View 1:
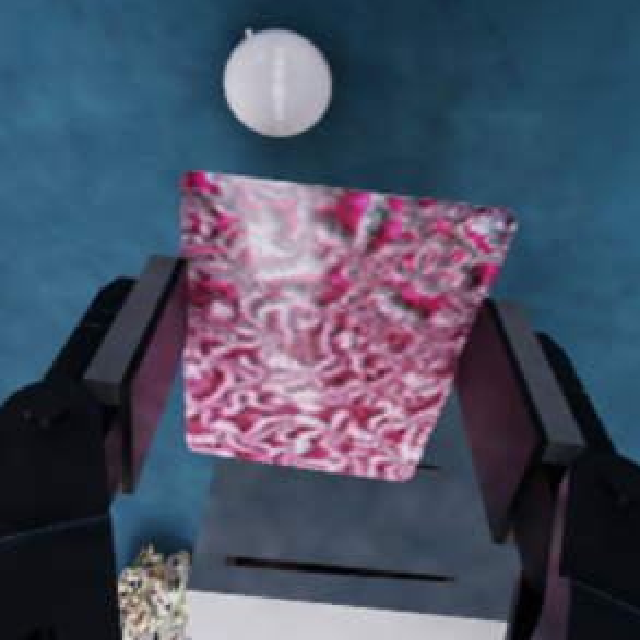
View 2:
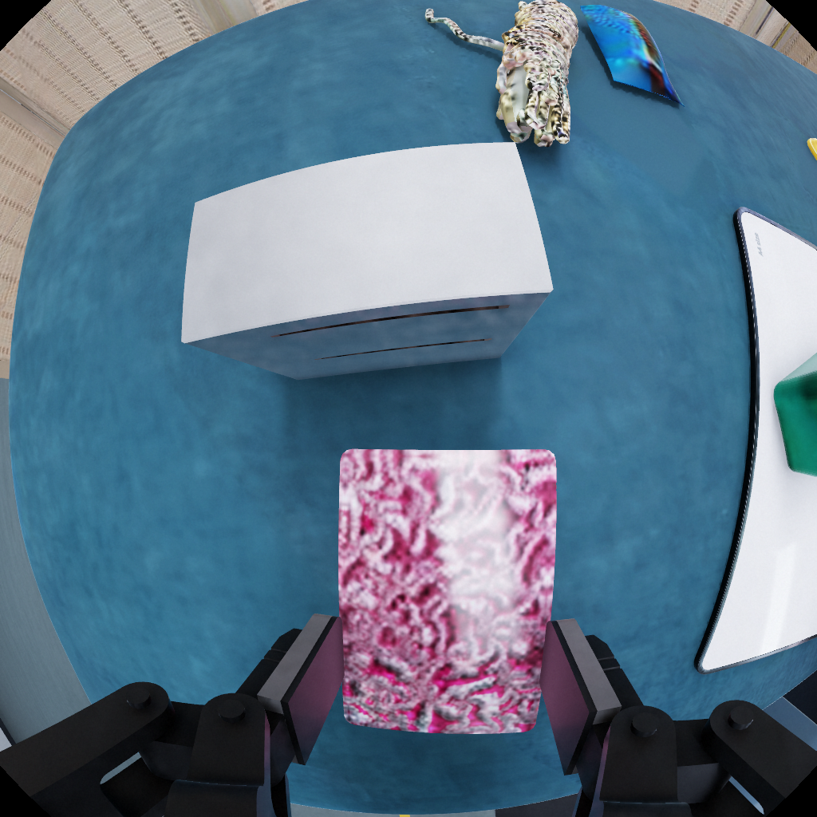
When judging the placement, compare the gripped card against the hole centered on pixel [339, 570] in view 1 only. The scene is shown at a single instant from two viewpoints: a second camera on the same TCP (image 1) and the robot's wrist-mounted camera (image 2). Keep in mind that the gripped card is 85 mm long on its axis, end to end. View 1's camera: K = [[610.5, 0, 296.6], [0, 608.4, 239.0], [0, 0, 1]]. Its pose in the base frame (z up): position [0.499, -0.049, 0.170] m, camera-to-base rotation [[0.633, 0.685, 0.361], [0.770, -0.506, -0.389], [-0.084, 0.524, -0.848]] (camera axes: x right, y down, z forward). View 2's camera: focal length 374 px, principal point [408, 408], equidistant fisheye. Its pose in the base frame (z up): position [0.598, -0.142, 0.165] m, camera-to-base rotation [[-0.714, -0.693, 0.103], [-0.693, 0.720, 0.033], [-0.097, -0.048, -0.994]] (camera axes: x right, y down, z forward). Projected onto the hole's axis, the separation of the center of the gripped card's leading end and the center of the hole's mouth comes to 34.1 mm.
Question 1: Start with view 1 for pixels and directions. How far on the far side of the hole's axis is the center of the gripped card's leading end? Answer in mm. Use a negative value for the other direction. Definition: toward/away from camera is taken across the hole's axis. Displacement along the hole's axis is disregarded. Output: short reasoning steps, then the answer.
View 1: leading end at [297, 466], hole at [339, 570]
View 2: leading end at [448, 450], hole at [384, 319]
Let g be the gap along the axis, d the offset away from view 1's camera, and s the offset to the right in view 1
s ≈ -12.5 mm
In view 1 it looks 21.5 mm out along the axis: 0.5 g + 0.86 d + 0.06 s = 21.5
In view 2 it looks 33.8 mm out along the axis: 0.96 g + 0.29 d + 0.04 s = 33.8
Solving: g = 33.9 mm, d = 6.2 mm
Final answer: 6.2

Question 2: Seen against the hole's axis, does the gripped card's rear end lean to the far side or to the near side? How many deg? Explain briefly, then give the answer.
If it were straight, the gripped card would be seen about 38° from end-on
It's seen about 31° from end-on
Its rear end leans 38 - 31 = 7° to the near side, so its leading end points to the far side
Final answer: Near side, 7°

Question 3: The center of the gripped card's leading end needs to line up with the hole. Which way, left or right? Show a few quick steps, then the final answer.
Leading end at [297, 466], hole at [339, 570]
Gap along the axis ≈ 34.1 mm
Pushed straight in, it lands at [295, 545]
Its miss has a component of 45.5 px left
Scale that way ≈ 3.63 px/mm
Offset = 45.5 / 3.63 = 12.5 mm
Final answer: Right

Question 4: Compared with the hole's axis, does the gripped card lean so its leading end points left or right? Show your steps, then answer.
Leading end at [297, 466]
50 mm back along its center line: [324, 333]
If it were straight, that would be at [302, 310]
The difference has a component of 23.8 px right
At about 4.9 px/mm, that's 23.8 / 4.9 = 4.9 mm
Its rear end leans asin(4.9 / 50) = 6° that way, so its leading end points left
Final answer: Left
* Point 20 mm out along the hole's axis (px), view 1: [343, 526]
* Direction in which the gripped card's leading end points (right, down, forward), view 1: [-0.10, 0.77, 0.63]
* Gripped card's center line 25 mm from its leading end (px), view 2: [446, 547]
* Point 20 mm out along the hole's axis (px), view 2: [391, 398]
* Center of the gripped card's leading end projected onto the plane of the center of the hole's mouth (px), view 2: [435, 320]
